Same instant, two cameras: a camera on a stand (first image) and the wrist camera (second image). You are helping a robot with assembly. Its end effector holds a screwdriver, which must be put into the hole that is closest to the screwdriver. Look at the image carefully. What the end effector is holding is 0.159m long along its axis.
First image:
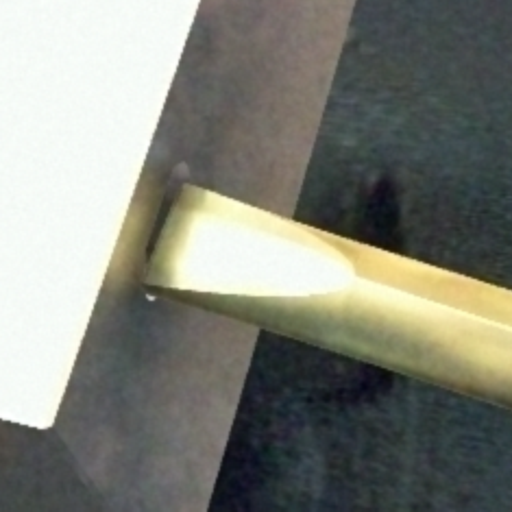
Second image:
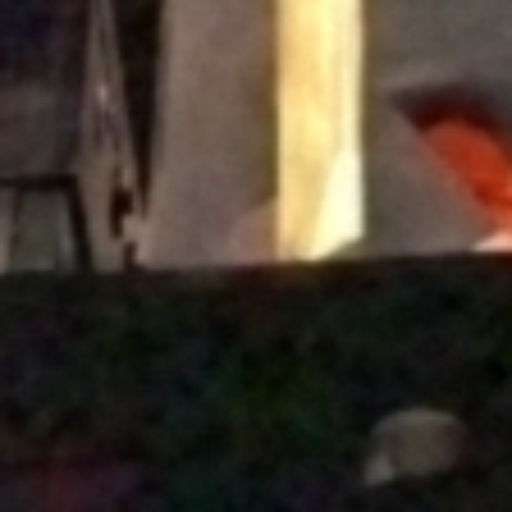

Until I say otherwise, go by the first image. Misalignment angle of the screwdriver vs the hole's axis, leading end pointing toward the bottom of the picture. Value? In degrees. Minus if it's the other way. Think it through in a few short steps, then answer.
Leading end at (161, 236)
30 mm back along its center line: (438, 326)
If it were straight, that would be at (444, 299)
The difference has a component of 28.4 px toward the bottom of the picture
At about 10.03 px/mm, that's 28.4 / 10.03 = 2.8 mm
Its tail end leans asin(2.8 / 30) = 5° that way, so its leading end points toward the top of the picture
Answer: -5
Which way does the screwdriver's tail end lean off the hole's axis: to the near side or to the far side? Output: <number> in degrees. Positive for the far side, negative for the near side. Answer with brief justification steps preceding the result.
If it were straight, the screwdriver would be seen about 75° from end-on
It's seen about 79° from end-on
Its tail end leans 79 - 75 = 4° to the far side, so its leading end points to the near side
Answer: +4
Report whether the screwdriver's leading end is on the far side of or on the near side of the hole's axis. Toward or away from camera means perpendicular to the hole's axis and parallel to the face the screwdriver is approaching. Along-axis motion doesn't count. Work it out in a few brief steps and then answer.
The first image: leading end at (161, 236), hole at (167, 231)
The second image: leading end at (320, 249), hole at (282, 235)
Let g be the gap along the axis, d the offset away from the first image's camera, and s the offset downward in the first image
s ≈ 0.7 mm
In the first image it looks -0.6 mm out along the axis: 0.97 g + 0.26 d = -0.6
In the second image it looks 5.3 mm across the axis (right is positive): -0.79 d + 0.61 s = 5.3
Solving: g = 1.0 mm, d = -6.2 mm
Answer: near side
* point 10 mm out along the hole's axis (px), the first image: (256, 250)
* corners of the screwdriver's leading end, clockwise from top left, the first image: (181, 178), (183, 192), (140, 295), (138, 283)
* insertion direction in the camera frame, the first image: [-0.96, -0.19, 0.22]
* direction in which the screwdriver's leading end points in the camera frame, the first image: [-0.94, -0.29, 0.17]
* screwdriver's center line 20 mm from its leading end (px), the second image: (320, 129)
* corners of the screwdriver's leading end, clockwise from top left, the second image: (276, 259), (350, 222), (363, 239), (289, 277)
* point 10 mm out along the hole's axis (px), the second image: (281, 183)
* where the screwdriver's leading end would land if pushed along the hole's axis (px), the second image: (320, 254)
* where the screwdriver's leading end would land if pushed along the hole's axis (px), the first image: (151, 234)
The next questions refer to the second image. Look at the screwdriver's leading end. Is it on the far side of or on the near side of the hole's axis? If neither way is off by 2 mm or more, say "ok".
near side
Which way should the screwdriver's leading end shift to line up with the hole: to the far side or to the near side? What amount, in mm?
3.0 mm to the far side
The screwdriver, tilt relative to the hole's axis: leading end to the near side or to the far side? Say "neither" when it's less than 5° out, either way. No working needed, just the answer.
near side
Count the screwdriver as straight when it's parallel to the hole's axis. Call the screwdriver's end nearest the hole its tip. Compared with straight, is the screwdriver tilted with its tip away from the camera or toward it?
It's tilted with its tip toward the camera.
